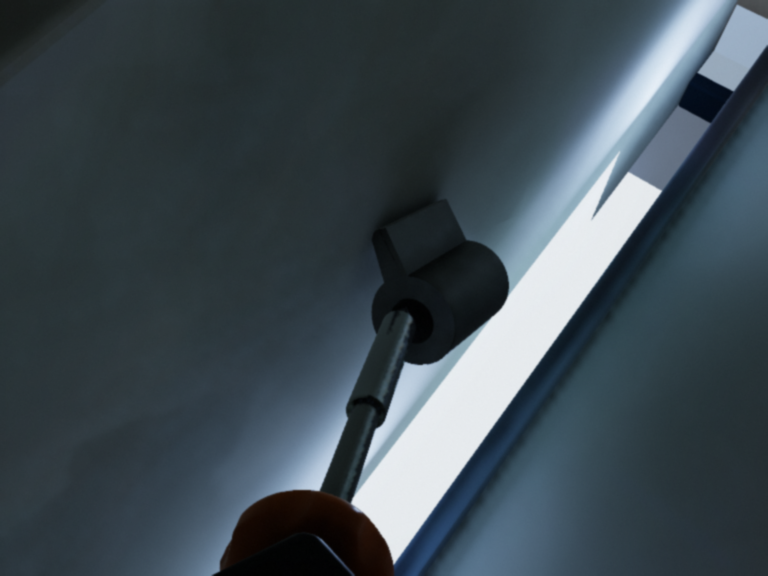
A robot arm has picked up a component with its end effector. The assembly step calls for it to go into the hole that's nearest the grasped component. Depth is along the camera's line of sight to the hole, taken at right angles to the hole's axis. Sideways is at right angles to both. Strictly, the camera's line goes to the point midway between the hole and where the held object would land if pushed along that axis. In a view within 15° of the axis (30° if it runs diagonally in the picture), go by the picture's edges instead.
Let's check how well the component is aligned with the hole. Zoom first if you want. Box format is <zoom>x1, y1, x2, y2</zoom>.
<zoom>310, 230, 470, 390</zoom>
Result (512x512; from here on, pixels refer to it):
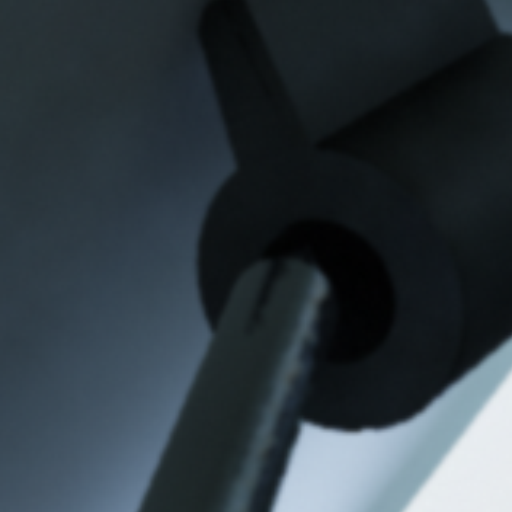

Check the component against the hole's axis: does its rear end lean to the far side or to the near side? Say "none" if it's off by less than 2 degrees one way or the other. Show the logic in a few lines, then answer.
Leading end at (305, 252)
30 mm back along its center line: (249, 407)
If it were straight, that would be at (131, 368)
The difference has a component of 62.4 px to the near side
At about 9.86 px/mm, that's 62.4 / 9.86 = 6.3 mm
Its rear end leans asin(6.3 / 30) = 12° that way, so its leading end points to the far side
So: Near side

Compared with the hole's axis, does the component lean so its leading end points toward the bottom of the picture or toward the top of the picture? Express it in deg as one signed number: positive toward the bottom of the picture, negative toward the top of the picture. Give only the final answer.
-15

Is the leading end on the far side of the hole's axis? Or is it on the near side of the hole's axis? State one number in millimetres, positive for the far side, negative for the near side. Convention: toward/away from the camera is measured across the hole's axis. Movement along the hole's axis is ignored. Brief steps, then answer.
Leading end at (305, 252), hole at (326, 291)
Gap along the axis ≈ 3.4 mm
Pushed straight in, it lands at (323, 240)
Its miss has a component of 26.7 px to the near side
Scale that way ≈ 9.1 px/mm
Offset = 26.7 / 9.1 = 2.9 mm
So: -2.9

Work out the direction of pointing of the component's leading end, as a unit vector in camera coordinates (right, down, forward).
[0.17, -0.39, 0.90]
